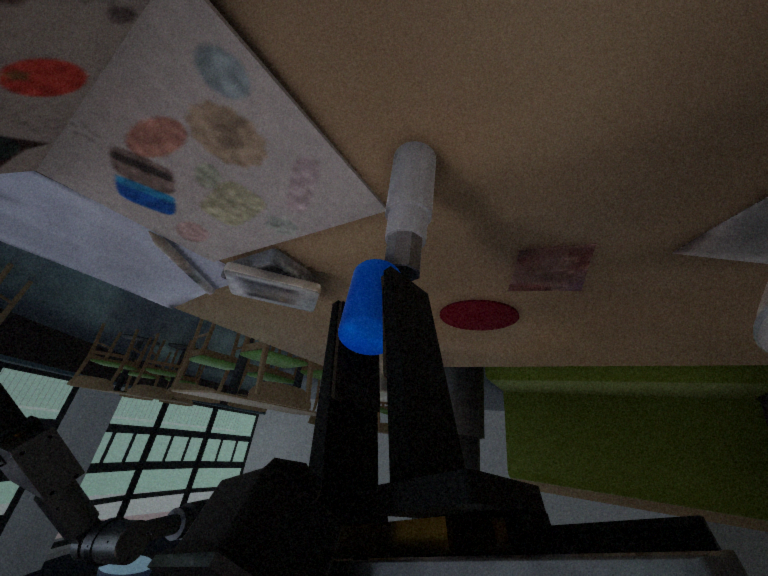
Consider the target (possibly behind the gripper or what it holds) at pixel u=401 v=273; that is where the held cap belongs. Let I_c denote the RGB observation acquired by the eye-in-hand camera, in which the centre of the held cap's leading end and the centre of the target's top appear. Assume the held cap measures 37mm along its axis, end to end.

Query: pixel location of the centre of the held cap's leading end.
(377, 278)

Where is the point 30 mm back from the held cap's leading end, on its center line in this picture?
(369, 325)

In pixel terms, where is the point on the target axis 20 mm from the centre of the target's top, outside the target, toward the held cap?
(397, 310)

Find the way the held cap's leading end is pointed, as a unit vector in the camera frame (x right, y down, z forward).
[0.10, -0.67, 0.74]

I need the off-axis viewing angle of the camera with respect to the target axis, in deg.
61°

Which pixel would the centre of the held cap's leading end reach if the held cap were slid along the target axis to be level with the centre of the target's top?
(378, 269)

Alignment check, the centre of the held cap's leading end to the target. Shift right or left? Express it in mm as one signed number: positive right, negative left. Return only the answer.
11

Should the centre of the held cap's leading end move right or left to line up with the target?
Right

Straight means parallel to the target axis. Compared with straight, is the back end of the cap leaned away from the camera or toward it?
Toward the camera

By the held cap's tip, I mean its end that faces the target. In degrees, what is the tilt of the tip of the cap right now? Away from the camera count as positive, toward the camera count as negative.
+21°

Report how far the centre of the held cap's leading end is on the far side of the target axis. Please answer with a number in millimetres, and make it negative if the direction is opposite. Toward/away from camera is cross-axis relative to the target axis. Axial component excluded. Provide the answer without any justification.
0

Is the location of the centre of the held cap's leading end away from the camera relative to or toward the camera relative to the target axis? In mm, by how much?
0 mm

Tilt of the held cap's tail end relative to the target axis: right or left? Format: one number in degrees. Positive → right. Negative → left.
0
